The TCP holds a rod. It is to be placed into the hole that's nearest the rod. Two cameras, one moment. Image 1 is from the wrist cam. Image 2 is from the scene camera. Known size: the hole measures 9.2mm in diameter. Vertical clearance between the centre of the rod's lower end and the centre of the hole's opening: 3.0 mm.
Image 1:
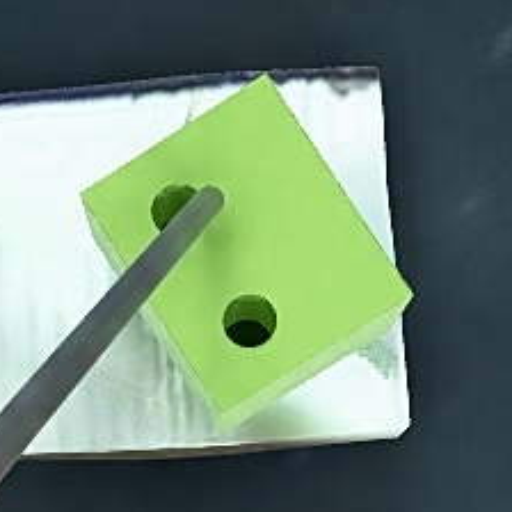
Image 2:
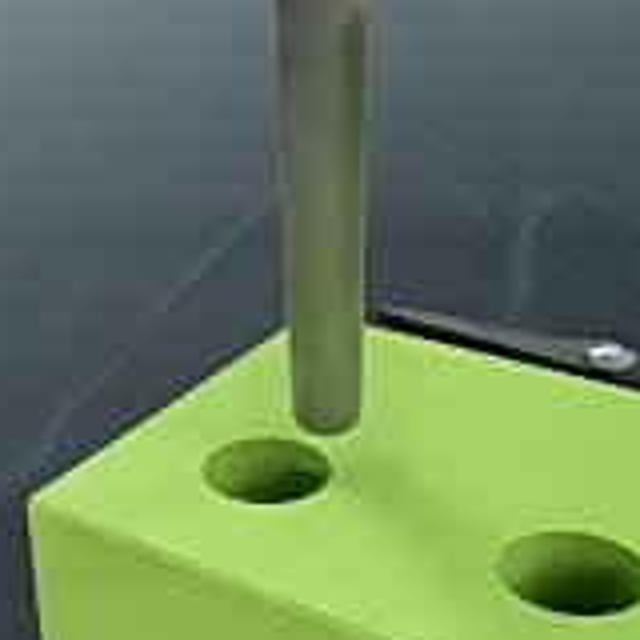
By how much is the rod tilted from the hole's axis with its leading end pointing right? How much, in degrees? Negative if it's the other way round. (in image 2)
0
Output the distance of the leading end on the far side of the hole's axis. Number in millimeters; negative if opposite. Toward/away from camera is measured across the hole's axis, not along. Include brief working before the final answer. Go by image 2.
Leading end at (326, 409), hole at (266, 469)
Gap along the axis ≈ 3.0 mm
Pushed straight in, it lands at (327, 446)
Its miss has a component of 22.3 px to the far side
Scale that way ≈ 7.1 px/mm
Offset = 22.3 / 7.1 = 3.1 mm
So: 3.1
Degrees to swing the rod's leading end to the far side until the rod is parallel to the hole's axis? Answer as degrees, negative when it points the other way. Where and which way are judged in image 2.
-24
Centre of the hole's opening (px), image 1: (178, 211)
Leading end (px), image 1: (209, 200)
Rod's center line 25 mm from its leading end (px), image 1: (183, 232)
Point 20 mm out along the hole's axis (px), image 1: (177, 188)
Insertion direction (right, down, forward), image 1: [0.16, 0.04, 0.99]
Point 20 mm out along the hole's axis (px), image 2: (256, 203)
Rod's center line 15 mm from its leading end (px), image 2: (325, 264)
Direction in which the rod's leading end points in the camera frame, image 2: [0.15, 0.68, 0.72]
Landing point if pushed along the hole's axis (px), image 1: (209, 203)
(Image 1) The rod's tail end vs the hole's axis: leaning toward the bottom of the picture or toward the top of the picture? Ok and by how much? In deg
22° down
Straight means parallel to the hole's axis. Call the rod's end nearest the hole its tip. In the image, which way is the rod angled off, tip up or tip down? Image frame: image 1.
Tip up
